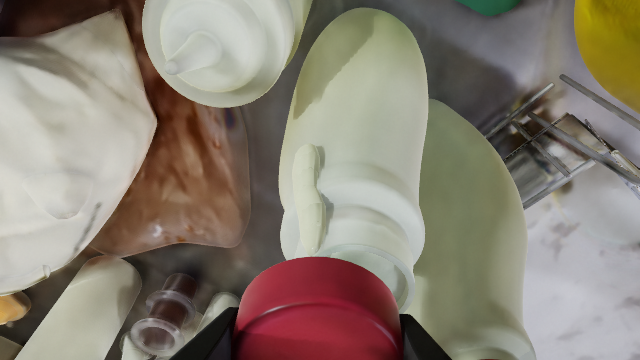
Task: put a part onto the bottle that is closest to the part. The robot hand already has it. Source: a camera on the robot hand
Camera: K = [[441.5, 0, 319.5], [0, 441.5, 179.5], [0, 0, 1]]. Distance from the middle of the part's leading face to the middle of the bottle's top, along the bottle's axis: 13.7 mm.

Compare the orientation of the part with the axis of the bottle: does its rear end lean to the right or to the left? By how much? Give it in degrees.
0 degrees
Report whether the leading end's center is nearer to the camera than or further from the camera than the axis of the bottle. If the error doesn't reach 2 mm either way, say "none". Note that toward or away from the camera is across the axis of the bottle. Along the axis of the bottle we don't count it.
nearer
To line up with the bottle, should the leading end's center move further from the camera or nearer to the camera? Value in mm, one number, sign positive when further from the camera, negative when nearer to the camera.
4.7
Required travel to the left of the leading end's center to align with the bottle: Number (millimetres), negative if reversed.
-8.3
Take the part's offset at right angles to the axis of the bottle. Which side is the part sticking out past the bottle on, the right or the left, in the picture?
left
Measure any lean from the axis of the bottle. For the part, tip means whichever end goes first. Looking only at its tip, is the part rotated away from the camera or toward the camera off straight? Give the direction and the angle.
Away from the camera, 2°
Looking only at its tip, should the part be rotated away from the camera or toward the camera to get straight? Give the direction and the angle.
Toward the camera, 2°
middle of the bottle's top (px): (351, 291)
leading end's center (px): (318, 318)
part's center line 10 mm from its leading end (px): (316, 353)
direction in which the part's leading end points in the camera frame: [0.04, -0.49, 0.87]
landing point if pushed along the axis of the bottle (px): (320, 278)
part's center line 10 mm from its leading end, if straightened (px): (316, 354)
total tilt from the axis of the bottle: 2 degrees
